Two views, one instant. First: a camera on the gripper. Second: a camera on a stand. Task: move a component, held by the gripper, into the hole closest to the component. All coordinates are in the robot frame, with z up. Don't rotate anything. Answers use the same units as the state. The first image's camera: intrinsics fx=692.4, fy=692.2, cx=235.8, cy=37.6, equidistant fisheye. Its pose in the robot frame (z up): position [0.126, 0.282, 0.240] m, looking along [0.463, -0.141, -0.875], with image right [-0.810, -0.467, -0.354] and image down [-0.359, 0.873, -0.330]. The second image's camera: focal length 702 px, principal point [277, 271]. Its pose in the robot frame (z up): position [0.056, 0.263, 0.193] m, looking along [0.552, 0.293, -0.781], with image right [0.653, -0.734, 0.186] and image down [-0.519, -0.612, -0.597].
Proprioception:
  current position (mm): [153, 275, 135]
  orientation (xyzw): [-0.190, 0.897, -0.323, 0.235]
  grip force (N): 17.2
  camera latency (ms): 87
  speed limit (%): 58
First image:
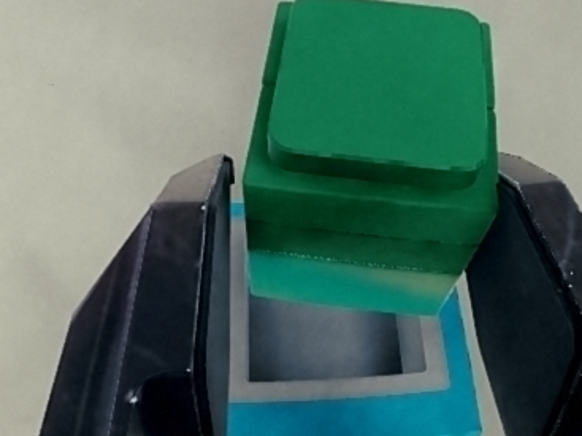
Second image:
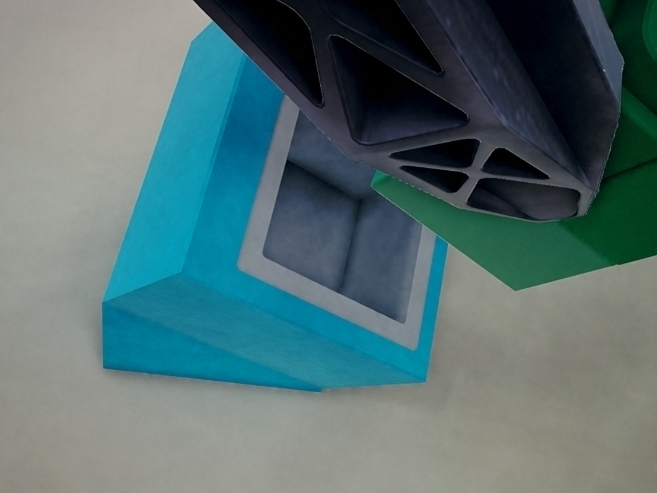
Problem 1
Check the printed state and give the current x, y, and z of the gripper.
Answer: [153, 275, 135]
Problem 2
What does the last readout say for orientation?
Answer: [-0.190, 0.897, -0.323, 0.235]
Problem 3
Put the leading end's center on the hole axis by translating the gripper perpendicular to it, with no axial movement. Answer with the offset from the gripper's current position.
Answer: [3, 0, 0]
